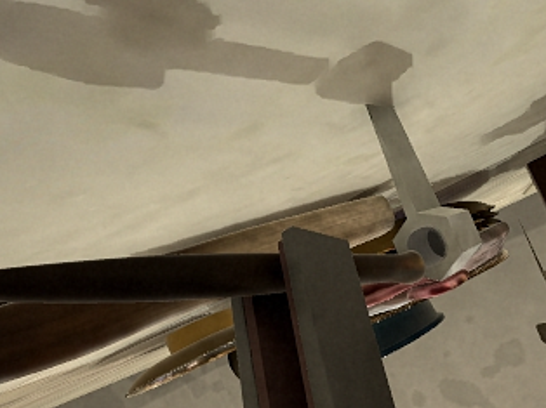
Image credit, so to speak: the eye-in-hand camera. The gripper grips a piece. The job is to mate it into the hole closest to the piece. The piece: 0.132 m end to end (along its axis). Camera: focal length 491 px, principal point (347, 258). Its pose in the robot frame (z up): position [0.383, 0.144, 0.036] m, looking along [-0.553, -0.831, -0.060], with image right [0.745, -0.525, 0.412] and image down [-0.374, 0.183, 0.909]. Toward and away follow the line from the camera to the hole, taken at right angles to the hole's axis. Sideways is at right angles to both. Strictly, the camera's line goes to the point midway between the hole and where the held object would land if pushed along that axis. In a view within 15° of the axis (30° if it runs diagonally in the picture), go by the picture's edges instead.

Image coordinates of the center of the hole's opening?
(425, 246)
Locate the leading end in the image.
(412, 267)
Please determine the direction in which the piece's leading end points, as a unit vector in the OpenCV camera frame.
[0.59, -0.01, 0.80]
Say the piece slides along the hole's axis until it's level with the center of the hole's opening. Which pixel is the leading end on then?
(420, 263)
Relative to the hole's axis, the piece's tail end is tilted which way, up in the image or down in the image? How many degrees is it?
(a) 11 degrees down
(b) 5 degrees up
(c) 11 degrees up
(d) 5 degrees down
c
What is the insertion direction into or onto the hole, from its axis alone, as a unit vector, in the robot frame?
[0.00, -1.00, 0.00]
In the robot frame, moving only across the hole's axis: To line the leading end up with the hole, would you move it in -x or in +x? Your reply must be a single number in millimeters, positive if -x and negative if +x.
-4.4
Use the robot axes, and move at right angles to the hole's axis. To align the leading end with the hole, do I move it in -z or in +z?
-z
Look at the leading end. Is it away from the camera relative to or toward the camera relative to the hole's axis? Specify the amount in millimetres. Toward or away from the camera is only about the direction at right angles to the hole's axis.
away, 4.4 mm
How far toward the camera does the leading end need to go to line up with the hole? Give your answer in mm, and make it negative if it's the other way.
+4.4
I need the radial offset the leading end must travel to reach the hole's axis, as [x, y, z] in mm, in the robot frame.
[4.4, 0.0, -4.6]
